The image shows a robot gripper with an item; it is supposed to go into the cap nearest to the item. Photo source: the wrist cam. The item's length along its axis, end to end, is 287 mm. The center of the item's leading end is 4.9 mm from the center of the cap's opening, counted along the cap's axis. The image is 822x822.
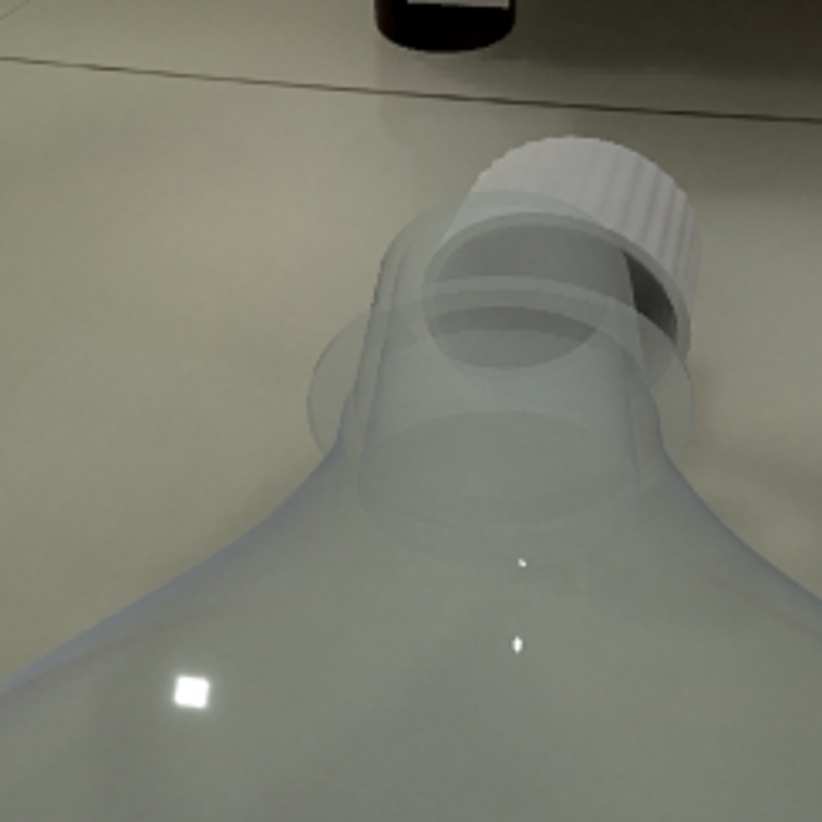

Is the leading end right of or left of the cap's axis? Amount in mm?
Left, 5.9 mm
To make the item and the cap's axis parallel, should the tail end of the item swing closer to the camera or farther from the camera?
Farther
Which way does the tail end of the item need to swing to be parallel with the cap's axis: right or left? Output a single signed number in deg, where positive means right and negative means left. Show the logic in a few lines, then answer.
Leading end at [503, 293]
30 mm back along its center line: [495, 553]
If it were straight, that would be at [389, 539]
The difference has a component of 102.5 px right
At about 13.63 px/mm, that's 102.5 / 13.63 = 7.5 mm
Its tail end leans asin(7.5 / 30) = 14° that way, so its leading end points left
Answer: -14
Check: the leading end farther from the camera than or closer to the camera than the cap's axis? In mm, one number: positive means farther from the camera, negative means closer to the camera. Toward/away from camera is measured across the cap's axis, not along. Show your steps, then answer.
Leading end at [503, 293], cap at [552, 325]
Gap along the axis ≈ 4.9 mm
Pushed straight in, it lands at [516, 264]
Its miss has a component of 45.6 px closer to the camera
Scale that way ≈ 6.88 px/mm
Offset = 45.6 / 6.88 = 6.6 mm
Answer: -6.6
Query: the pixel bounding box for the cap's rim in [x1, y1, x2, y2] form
[434, 224, 678, 409]
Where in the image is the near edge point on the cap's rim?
[590, 233]
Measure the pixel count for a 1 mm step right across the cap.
9.2
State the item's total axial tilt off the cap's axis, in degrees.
15°
